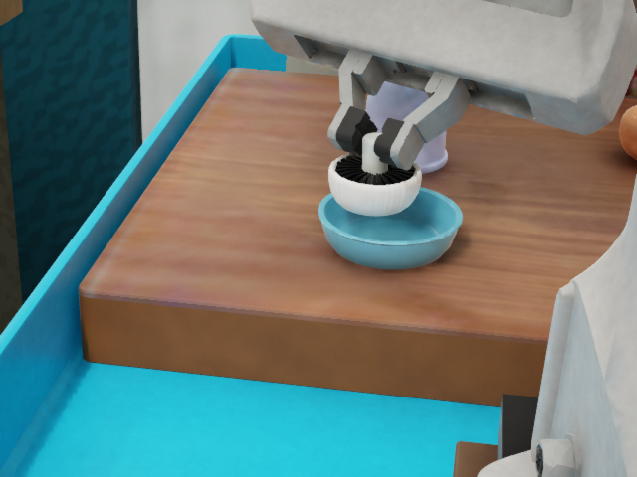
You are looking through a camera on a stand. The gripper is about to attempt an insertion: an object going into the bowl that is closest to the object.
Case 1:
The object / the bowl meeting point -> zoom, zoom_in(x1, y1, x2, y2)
zoom_in(200, 0, 540, 340)
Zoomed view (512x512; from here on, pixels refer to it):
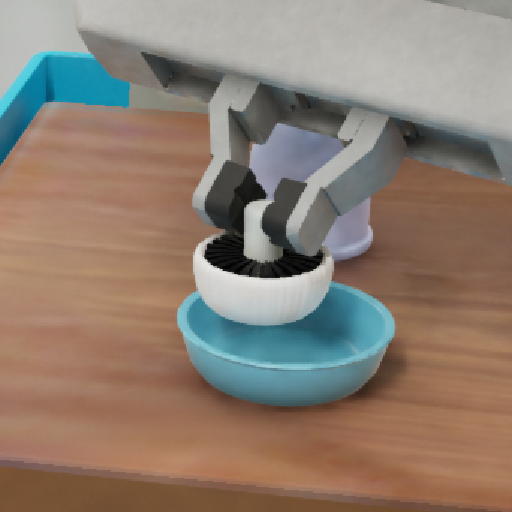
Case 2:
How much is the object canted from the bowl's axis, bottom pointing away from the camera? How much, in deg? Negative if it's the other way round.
+0.3
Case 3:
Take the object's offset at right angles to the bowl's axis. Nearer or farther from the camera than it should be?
nearer
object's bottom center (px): [260, 305]
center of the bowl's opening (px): [286, 318]
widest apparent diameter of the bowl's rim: 200 px
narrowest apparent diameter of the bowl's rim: 83 px
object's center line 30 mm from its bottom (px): [264, 221]
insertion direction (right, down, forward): [-0.03, 0.90, 0.44]
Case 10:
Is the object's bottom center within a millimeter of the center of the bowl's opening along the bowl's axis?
no
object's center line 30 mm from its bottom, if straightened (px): [265, 221]
